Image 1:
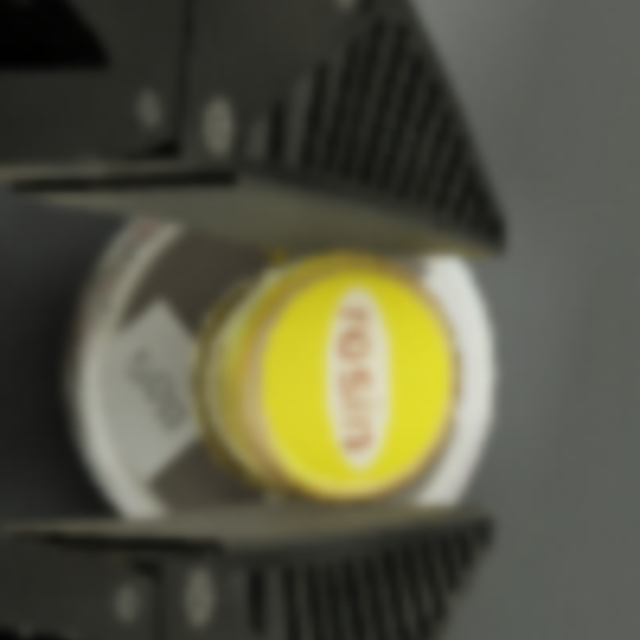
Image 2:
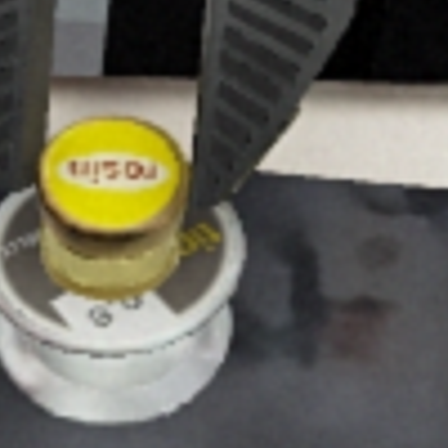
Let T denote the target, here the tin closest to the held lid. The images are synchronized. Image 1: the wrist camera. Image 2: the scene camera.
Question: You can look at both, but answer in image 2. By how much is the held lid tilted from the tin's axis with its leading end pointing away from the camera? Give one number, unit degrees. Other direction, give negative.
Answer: 11

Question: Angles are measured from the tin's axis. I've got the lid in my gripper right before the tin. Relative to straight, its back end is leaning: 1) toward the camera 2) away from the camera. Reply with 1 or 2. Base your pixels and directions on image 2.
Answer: 1

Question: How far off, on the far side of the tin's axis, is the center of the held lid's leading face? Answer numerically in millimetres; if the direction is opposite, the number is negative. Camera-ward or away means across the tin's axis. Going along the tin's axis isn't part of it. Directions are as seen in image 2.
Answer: -0.4
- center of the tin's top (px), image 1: (317, 382)
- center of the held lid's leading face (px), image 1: (330, 378)
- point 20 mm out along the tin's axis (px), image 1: (355, 385)
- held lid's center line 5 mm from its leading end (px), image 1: (346, 378)
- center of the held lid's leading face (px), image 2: (113, 194)
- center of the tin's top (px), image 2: (110, 212)
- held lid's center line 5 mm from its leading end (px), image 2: (113, 179)
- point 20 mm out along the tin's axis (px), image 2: (110, 139)
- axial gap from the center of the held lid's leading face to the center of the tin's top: 5.7 mm
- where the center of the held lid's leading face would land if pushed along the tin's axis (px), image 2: (112, 213)
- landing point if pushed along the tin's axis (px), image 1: (320, 377)
